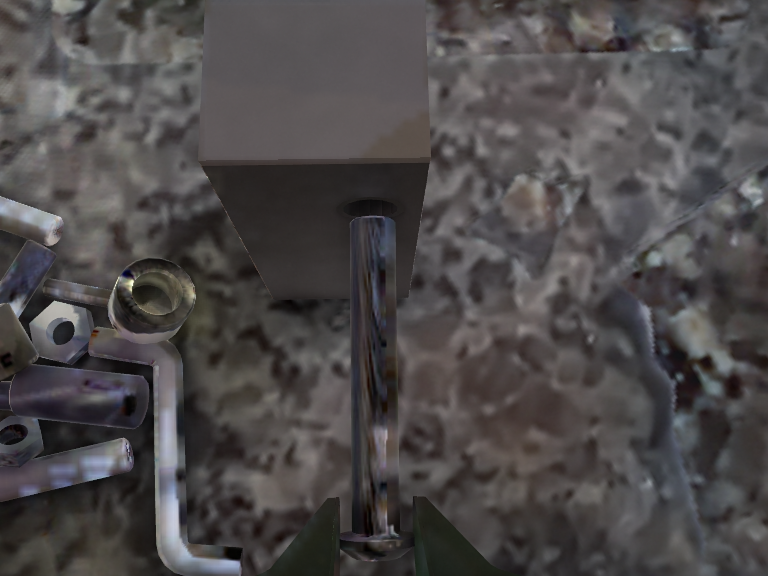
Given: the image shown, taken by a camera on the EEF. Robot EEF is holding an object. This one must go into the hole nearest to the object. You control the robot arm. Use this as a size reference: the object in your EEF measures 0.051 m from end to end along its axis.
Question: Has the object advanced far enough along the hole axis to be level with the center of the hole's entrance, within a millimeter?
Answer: Yes

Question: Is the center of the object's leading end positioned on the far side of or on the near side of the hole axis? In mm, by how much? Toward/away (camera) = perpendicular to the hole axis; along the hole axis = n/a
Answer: Far side, 2 mm

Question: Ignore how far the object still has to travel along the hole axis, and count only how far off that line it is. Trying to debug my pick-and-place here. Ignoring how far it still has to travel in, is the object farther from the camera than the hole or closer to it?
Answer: Farther

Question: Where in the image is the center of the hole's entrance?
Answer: [370, 209]

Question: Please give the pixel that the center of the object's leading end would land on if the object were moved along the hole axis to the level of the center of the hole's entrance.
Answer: [372, 214]

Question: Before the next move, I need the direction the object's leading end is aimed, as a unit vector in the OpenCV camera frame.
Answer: [-0.01, -0.99, 0.15]

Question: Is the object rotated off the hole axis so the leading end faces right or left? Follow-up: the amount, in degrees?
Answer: Right, 0.3°

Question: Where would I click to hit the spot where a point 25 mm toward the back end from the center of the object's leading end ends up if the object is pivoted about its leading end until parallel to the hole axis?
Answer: [375, 381]

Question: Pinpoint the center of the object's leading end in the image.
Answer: [372, 220]

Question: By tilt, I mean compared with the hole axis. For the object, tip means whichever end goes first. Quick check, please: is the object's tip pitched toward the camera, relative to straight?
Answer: Yes

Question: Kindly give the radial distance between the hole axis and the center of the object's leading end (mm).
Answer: 2 mm
